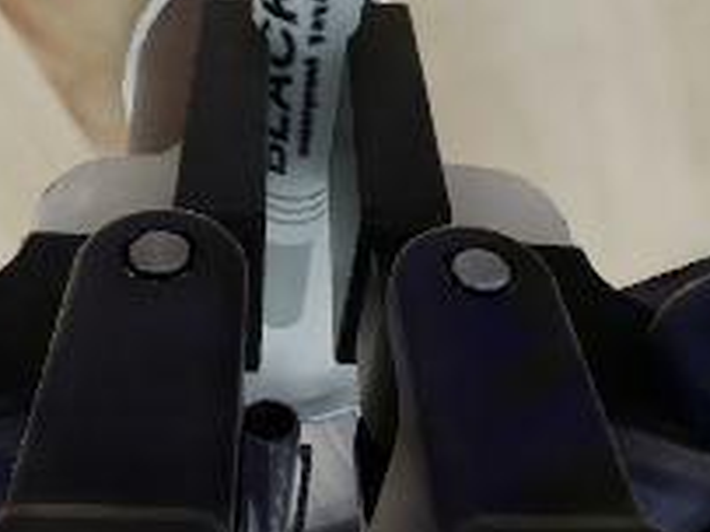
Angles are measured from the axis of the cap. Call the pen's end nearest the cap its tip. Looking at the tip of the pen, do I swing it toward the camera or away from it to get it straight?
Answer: Toward
